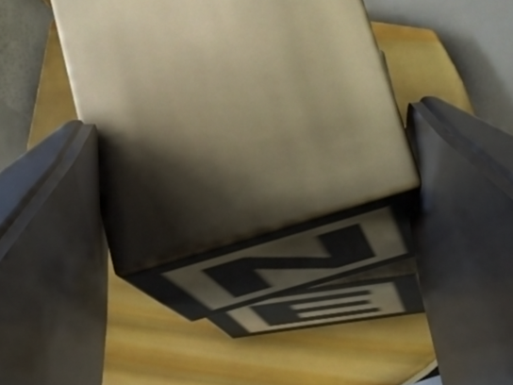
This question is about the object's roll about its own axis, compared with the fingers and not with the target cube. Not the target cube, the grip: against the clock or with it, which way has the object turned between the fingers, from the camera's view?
against

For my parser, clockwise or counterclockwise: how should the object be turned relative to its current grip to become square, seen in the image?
clockwise

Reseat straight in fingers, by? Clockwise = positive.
+11°

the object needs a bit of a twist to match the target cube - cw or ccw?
cw

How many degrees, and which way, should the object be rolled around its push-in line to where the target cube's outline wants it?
8° clockwise.

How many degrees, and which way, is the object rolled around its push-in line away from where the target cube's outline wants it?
8° counterclockwise.

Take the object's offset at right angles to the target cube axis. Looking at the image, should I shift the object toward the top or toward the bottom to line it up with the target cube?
Shift it toward the top of the image.

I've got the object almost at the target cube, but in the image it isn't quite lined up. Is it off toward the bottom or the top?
bottom

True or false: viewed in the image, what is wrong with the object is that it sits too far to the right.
True
